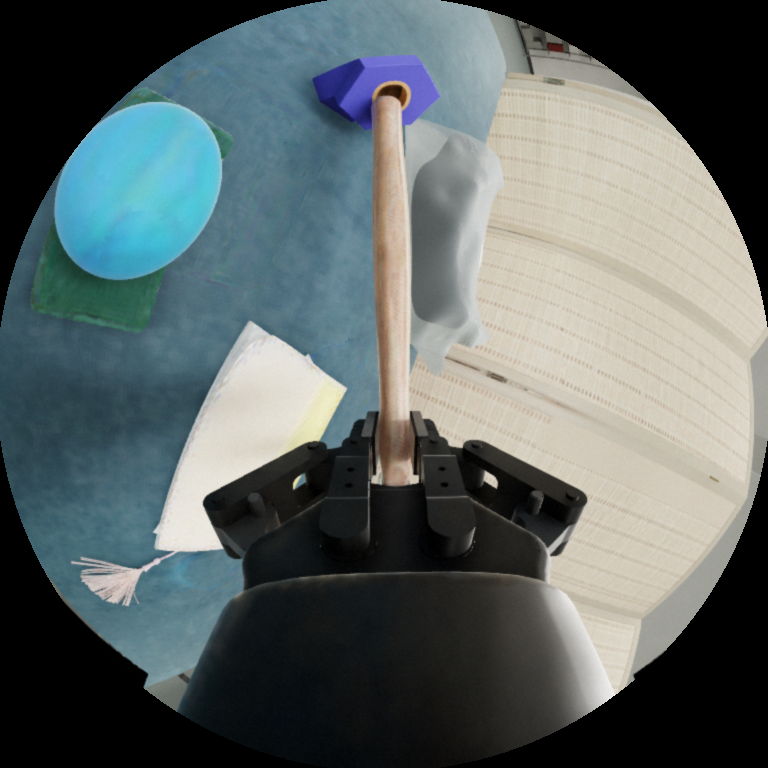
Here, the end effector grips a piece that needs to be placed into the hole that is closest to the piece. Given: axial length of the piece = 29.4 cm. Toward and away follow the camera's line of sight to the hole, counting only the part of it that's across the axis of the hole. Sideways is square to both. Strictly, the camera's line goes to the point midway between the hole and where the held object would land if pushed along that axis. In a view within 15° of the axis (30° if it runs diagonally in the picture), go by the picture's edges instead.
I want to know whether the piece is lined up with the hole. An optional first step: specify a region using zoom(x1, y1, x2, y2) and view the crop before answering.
zoom(330, 70, 470, 210)
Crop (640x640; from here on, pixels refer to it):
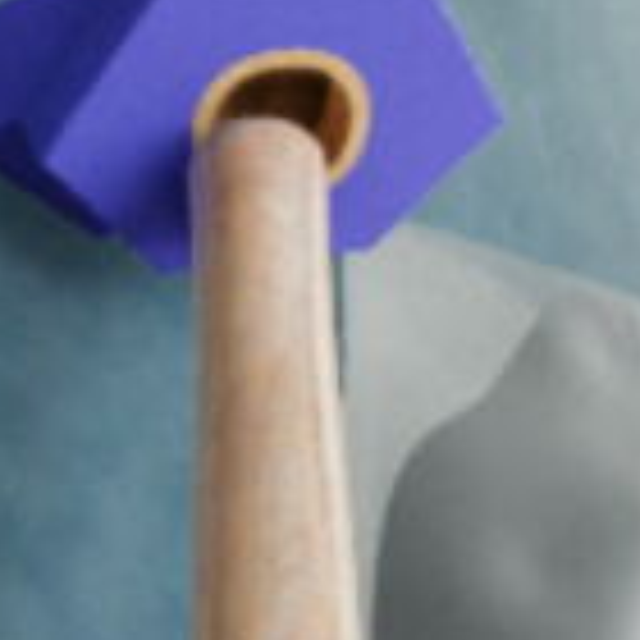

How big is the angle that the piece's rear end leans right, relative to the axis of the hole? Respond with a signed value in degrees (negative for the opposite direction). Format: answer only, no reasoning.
-14

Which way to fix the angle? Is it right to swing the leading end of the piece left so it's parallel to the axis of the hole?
Yes

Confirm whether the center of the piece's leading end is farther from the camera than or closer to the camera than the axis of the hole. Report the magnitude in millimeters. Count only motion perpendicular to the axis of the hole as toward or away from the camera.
Farther, 4.9 mm

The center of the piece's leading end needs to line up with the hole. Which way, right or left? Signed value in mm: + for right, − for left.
6.6

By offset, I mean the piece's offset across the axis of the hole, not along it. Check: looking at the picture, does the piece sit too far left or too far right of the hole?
Too far left
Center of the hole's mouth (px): [281, 130]
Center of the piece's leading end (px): [257, 170]
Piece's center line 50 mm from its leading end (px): [265, 369]
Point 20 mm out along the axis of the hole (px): [318, 196]
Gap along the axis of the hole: 2.3 mm
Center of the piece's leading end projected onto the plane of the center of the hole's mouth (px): [253, 163]
